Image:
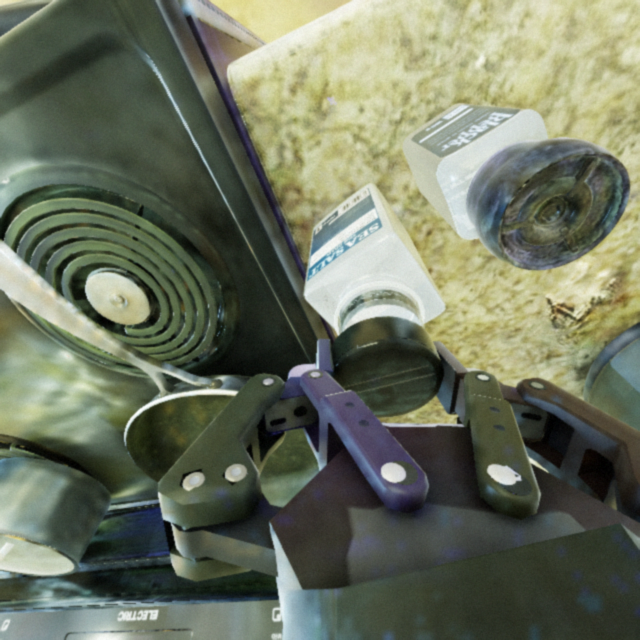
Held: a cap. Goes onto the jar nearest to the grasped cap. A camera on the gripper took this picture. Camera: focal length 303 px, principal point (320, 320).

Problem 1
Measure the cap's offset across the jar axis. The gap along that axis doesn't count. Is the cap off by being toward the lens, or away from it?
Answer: Toward the lens, 2 mm.
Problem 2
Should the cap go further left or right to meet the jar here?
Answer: right
